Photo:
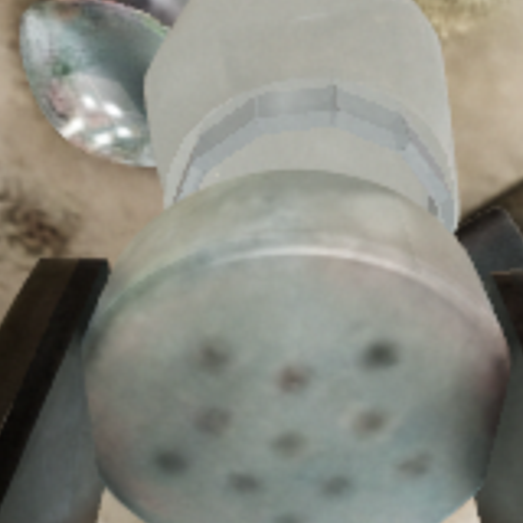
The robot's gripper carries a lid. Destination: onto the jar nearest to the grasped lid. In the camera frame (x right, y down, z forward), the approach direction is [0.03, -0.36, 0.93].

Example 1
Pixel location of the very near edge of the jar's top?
(310, 110)
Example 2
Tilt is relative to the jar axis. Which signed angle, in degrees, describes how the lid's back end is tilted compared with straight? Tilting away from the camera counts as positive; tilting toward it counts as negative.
-3°
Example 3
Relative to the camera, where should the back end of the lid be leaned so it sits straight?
Away from the camera
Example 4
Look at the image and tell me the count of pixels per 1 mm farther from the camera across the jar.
7.1
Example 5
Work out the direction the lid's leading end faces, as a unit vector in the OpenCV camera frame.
[0.03, -0.31, 0.95]
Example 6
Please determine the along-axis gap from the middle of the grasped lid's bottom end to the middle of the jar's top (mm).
14.5 mm
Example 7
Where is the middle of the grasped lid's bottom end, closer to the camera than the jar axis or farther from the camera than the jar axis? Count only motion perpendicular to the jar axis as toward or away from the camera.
farther
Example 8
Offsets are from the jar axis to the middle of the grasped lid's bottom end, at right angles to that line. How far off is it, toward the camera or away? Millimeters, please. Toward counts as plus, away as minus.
-2.7 mm
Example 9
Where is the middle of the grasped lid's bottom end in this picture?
(292, 339)
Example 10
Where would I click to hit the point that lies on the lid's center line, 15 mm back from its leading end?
(291, 431)
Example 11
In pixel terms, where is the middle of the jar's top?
(311, 247)
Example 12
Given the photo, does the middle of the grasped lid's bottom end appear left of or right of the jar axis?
left
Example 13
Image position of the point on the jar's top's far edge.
(312, 361)
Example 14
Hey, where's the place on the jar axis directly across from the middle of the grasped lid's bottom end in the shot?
(314, 318)
